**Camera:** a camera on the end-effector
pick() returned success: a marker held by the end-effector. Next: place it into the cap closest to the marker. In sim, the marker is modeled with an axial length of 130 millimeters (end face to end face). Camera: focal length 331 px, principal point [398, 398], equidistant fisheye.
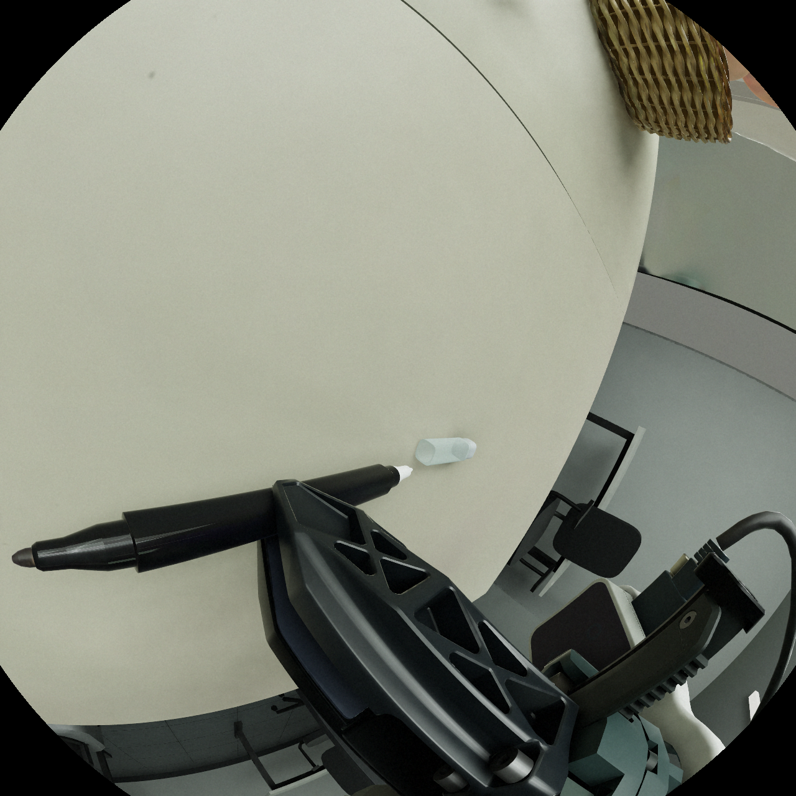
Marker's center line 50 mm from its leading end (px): [331, 494]
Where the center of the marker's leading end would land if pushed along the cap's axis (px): [428, 467]
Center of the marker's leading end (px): [411, 469]
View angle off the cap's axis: 42.2 deg
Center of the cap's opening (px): [424, 452]
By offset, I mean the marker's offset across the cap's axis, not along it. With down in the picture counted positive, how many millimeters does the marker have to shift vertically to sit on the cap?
-7 mm
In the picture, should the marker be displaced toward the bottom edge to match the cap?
No
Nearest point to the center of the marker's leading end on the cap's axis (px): [408, 453]
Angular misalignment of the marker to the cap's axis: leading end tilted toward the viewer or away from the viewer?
Away
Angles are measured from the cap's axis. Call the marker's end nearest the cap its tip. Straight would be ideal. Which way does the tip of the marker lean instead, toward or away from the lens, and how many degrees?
Away from the lens, 16.6°
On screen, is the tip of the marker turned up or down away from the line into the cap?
up
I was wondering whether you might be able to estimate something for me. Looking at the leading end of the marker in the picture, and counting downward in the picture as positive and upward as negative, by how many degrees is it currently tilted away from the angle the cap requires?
-4.8°
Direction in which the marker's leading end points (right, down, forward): [0.49, 0.04, 0.87]
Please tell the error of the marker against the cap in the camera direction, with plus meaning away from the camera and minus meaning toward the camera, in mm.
-1 mm
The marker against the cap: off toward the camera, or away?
toward the camera
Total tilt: 17.3 deg
